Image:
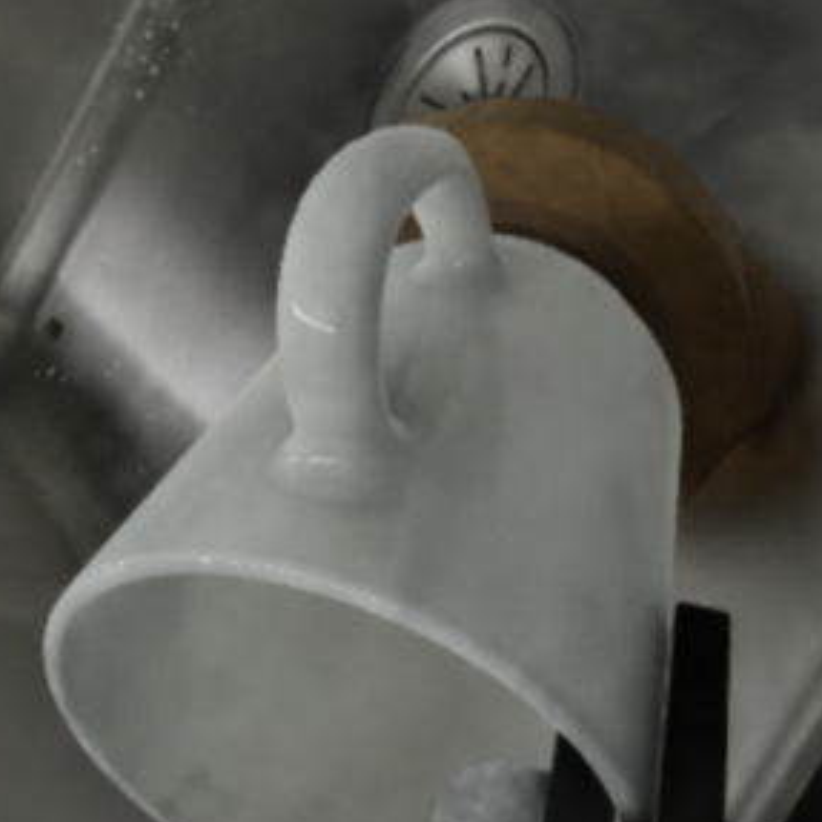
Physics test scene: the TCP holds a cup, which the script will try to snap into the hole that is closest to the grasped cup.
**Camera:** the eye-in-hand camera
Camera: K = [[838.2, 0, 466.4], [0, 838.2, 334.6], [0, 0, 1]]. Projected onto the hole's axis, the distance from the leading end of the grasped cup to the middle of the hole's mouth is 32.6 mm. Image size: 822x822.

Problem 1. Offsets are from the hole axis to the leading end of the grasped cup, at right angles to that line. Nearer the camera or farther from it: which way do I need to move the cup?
Farther from it.
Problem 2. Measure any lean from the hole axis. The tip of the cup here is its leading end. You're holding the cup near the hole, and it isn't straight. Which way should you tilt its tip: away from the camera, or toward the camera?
away
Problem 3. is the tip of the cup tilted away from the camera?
no
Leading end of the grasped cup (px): (500, 371)
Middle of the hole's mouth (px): (500, 364)
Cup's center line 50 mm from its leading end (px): (426, 547)
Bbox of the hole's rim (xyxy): [361, 222, 652, 485]
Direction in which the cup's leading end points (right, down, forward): [0.27, -0.54, 0.80]
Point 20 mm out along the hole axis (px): (482, 405)
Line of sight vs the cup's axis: 38 degrees
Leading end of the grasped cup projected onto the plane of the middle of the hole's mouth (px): (528, 306)
